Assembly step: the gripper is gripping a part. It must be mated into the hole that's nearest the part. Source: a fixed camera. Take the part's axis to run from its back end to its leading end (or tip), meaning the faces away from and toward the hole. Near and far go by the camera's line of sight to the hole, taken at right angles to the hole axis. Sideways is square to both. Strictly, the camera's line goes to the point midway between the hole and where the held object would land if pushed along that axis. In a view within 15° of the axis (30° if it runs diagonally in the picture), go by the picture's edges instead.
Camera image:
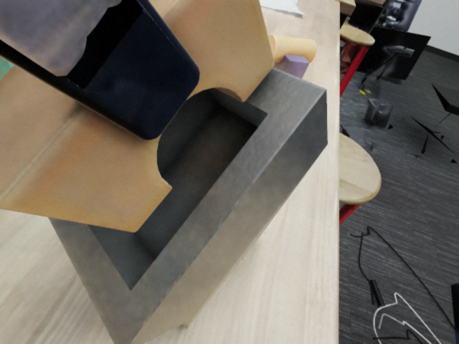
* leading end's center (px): [176, 123]
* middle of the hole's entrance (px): [166, 171]
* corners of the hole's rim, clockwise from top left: [196, 73], [268, 113], [130, 292], [84, 219]
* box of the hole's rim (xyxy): [84, 73, 268, 292]
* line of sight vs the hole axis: 41 degrees
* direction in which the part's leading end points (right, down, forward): [0.34, 0.36, 0.87]
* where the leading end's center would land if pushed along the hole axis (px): [182, 128]

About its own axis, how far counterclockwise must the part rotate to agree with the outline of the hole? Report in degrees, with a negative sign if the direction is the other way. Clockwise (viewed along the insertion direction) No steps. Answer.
-1

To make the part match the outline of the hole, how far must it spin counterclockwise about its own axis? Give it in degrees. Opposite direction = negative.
-1

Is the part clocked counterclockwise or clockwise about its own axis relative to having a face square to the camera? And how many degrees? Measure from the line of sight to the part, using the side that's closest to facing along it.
counterclockwise, 7 degrees

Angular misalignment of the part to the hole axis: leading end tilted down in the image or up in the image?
down

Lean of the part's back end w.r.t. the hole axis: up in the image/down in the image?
up
